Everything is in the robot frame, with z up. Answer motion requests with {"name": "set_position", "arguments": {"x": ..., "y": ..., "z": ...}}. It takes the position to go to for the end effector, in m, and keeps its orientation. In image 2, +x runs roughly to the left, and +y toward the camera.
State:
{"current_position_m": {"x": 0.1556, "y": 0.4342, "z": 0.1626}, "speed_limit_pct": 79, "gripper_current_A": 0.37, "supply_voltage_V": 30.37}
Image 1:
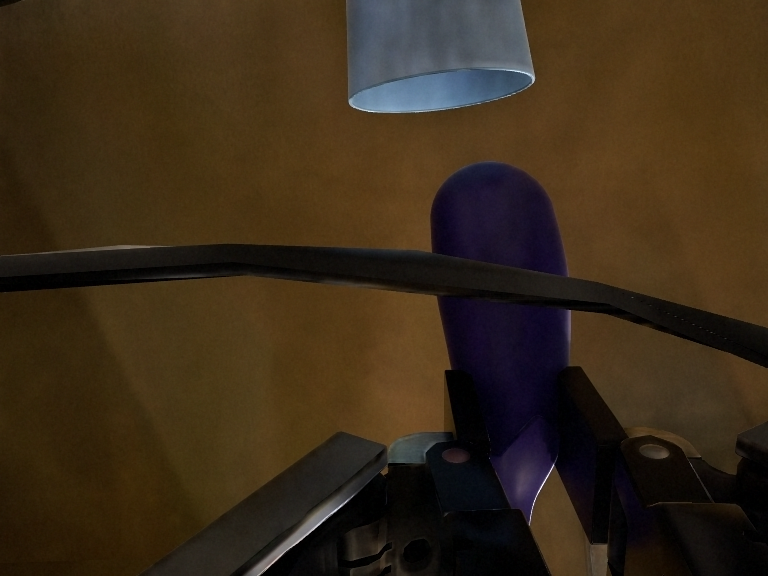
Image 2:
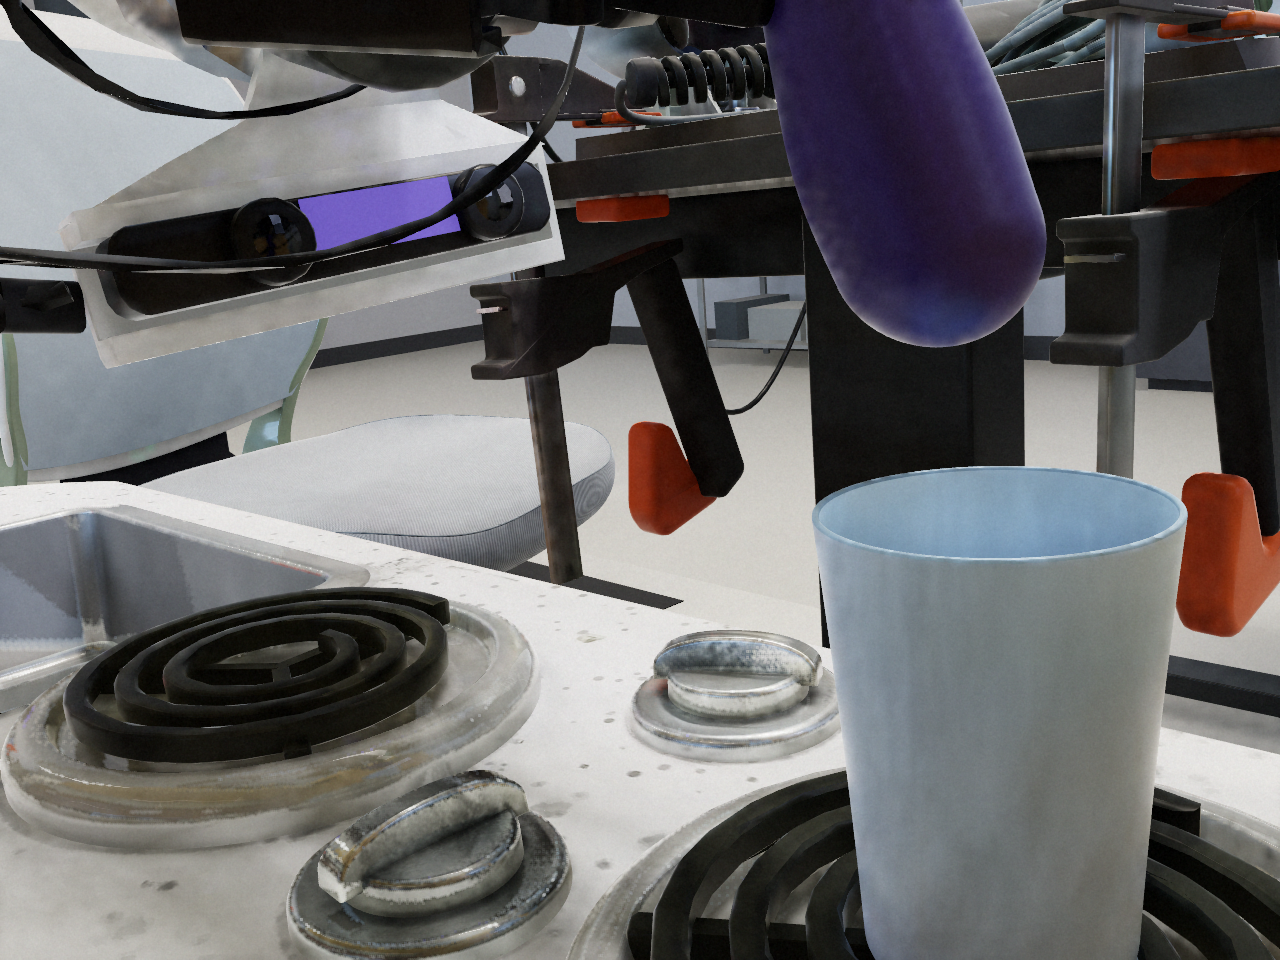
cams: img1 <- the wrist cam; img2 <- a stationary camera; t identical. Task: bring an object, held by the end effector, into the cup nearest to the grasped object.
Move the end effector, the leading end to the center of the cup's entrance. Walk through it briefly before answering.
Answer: Now at {"x": 0.1556, "y": 0.4342, "z": 0.1626}
Move by {"x": -0.0009, "y": 0.0119, "z": -0.0210}
x: 0.1556 - 0.0009 = 0.1547
y: 0.4342 + 0.0119 = 0.4461
z: 0.1626 - 0.0210 = 0.1416
=> {"name": "set_position", "arguments": {"x": 0.1547, "y": 0.4461, "z": 0.1416}}
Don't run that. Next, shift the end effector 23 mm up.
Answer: {"name": "set_position", "arguments": {"x": 0.1556, "y": 0.4342, "z": 0.1856}}
